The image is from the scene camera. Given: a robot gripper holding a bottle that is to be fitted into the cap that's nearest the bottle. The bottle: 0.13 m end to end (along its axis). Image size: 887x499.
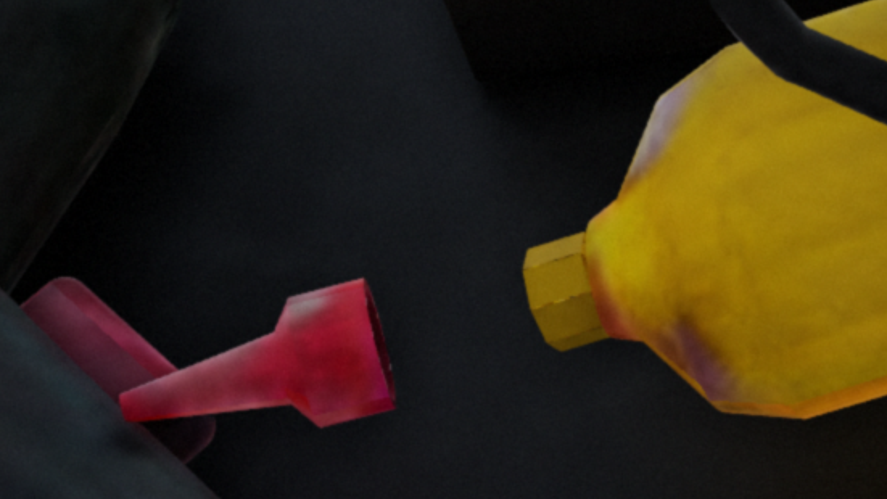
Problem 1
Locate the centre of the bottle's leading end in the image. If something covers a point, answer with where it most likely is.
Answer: [544, 300]

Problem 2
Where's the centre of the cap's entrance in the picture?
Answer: [378, 343]

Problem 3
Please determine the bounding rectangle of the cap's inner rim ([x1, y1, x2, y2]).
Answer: [364, 287, 392, 400]

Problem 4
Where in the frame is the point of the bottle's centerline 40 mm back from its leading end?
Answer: [807, 219]

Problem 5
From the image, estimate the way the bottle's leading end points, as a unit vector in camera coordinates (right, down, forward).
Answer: [-0.90, 0.29, 0.32]

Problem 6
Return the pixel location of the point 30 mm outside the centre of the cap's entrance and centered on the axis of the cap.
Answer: [582, 297]

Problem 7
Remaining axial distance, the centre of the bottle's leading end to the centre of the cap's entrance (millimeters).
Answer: 24.6 mm

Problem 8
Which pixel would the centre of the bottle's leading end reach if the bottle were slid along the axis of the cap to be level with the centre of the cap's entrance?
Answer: [376, 338]

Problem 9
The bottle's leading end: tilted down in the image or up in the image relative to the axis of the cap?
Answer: Down

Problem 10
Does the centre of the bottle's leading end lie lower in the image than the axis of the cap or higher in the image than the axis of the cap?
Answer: Higher

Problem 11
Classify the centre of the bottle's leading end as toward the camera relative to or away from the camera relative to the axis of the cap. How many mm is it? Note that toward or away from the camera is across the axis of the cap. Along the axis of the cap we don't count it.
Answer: Hard to tell from this view: somewhere between 12.0 mm toward and 0.0 mm. I'd look again from closer, or from another side.

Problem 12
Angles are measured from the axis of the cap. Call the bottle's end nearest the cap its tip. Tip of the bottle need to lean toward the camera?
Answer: Yes

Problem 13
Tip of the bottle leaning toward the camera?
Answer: No
